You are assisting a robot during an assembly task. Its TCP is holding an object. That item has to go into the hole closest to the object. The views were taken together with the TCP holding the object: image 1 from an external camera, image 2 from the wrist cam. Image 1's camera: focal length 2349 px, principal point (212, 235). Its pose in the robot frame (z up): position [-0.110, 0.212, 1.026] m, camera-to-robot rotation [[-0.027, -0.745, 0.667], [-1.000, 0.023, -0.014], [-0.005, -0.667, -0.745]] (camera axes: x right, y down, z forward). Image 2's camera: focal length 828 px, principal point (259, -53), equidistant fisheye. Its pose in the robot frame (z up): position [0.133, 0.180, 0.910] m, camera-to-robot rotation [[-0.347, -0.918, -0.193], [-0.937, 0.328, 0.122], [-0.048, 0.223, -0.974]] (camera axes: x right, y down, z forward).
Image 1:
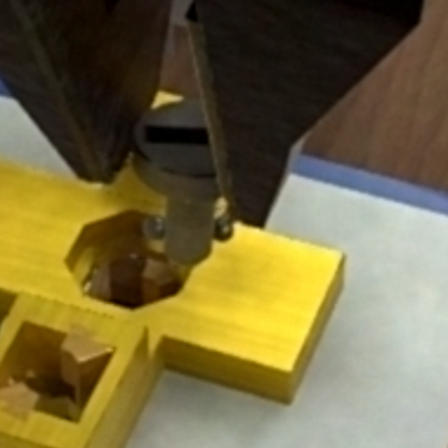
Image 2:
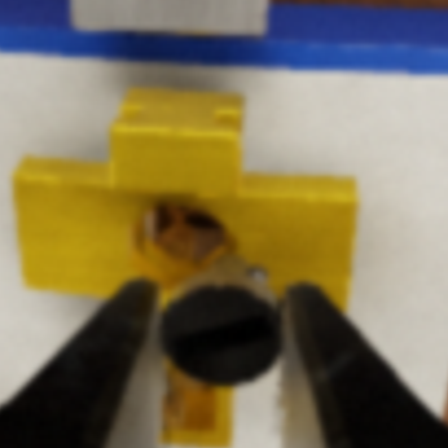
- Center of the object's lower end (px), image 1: (186, 257)
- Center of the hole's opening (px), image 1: (131, 259)
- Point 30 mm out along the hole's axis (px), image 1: (123, 81)
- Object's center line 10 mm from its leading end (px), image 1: (191, 192)
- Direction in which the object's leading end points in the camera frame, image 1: [-0.06, 0.76, 0.65]
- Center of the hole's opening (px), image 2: (180, 250)
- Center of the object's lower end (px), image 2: (231, 269)
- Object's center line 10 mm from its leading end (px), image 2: (226, 304)
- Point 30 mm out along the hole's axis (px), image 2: (145, 396)
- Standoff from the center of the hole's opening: 3.5 mm
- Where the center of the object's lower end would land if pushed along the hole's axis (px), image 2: (233, 255)
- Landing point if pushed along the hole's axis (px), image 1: (187, 276)
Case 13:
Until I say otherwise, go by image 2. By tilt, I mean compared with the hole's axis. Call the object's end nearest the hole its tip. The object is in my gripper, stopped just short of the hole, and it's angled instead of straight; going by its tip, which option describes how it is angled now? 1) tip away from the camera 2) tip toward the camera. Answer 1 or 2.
1
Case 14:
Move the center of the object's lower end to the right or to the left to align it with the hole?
Left
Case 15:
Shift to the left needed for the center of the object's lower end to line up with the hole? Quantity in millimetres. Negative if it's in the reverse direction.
7.3
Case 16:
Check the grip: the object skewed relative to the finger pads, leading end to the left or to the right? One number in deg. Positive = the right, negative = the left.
3
